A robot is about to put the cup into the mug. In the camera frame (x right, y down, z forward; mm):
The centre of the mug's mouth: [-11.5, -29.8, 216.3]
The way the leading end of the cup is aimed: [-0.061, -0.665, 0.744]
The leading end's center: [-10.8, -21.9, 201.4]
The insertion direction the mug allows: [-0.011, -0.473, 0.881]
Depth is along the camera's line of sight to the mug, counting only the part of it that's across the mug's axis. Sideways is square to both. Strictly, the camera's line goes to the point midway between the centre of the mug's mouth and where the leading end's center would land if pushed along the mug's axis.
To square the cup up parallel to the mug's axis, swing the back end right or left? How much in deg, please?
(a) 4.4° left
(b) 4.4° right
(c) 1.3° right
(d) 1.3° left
a
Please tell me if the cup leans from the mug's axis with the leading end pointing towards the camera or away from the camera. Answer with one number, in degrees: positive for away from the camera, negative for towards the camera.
-13.1
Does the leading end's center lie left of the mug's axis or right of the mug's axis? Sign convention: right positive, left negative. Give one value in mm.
0
